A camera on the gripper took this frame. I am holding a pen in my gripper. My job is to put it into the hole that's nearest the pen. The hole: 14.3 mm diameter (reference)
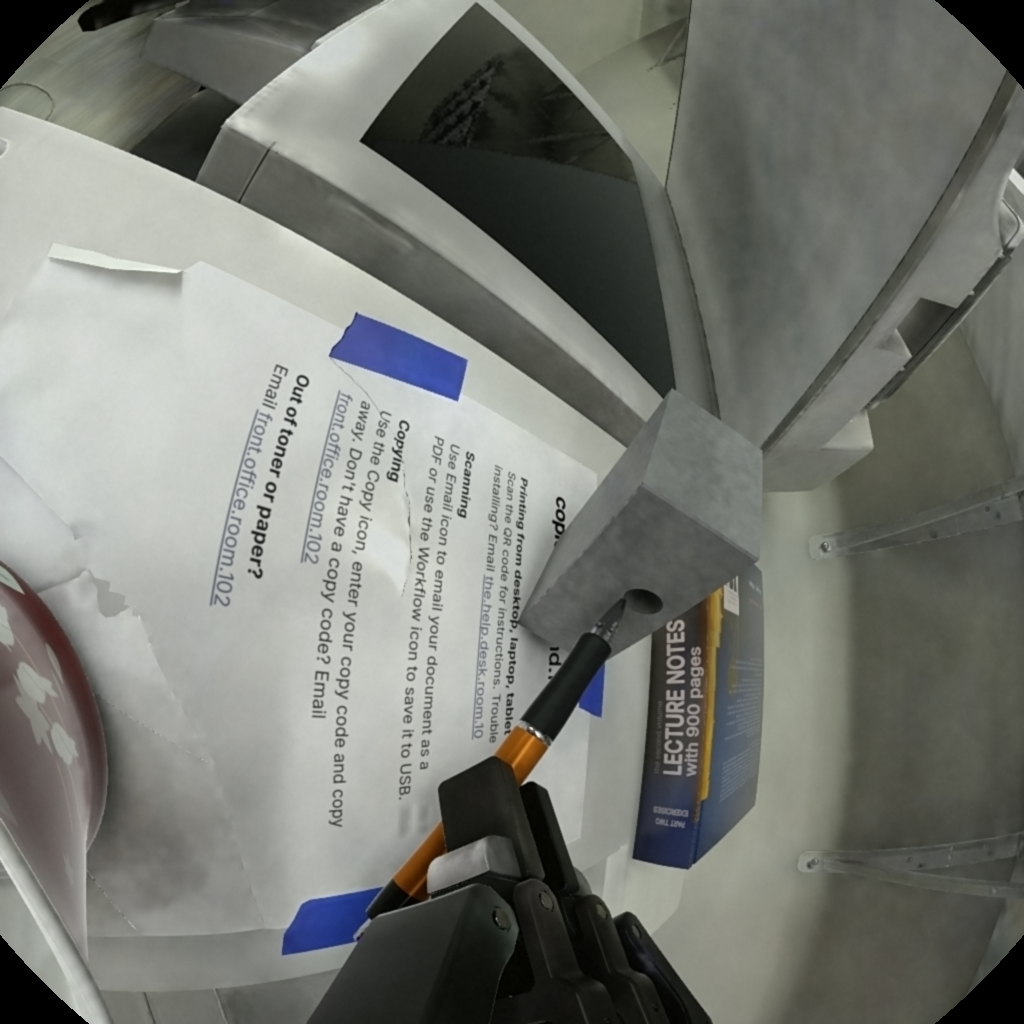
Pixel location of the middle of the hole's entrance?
[642, 602]

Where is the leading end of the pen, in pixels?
[623, 600]

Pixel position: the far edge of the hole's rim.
[639, 612]

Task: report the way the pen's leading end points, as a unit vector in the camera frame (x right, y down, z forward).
[0.58, -0.66, 0.48]

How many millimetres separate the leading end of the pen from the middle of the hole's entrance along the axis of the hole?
2 mm

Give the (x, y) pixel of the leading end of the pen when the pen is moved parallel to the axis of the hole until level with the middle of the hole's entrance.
[625, 595]

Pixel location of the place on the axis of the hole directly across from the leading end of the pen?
[641, 607]

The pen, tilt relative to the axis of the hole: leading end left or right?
Right

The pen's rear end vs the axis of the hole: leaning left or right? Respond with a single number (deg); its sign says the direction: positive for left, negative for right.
12

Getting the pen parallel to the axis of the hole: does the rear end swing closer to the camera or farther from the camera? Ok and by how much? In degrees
Closer, 6°

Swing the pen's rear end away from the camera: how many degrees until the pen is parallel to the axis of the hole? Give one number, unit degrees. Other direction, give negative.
-6

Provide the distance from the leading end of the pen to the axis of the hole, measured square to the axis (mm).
7 mm
